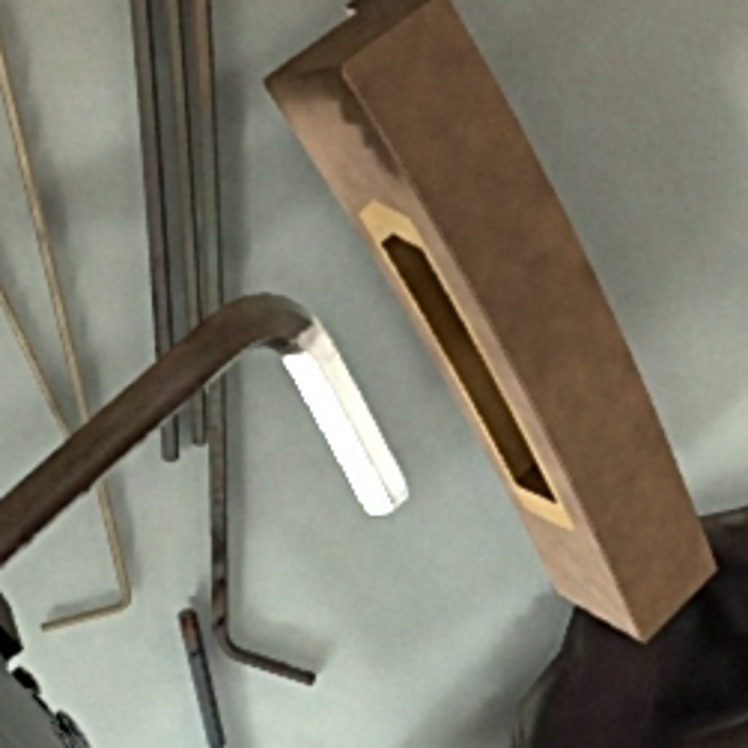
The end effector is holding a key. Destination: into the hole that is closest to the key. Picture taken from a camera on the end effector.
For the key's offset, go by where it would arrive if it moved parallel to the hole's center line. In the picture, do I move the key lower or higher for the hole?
Move it lower in the picture.
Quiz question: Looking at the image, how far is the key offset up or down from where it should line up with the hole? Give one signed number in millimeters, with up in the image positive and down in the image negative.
+13 mm
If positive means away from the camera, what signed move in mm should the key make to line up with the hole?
-18 mm
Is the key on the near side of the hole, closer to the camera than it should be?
No
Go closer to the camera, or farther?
Closer.
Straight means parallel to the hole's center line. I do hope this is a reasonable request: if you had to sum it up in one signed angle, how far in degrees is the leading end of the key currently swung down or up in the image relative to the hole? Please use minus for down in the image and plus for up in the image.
+2°
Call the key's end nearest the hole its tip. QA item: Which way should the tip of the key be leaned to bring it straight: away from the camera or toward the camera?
The tip should be leaned 4° toward the camera.
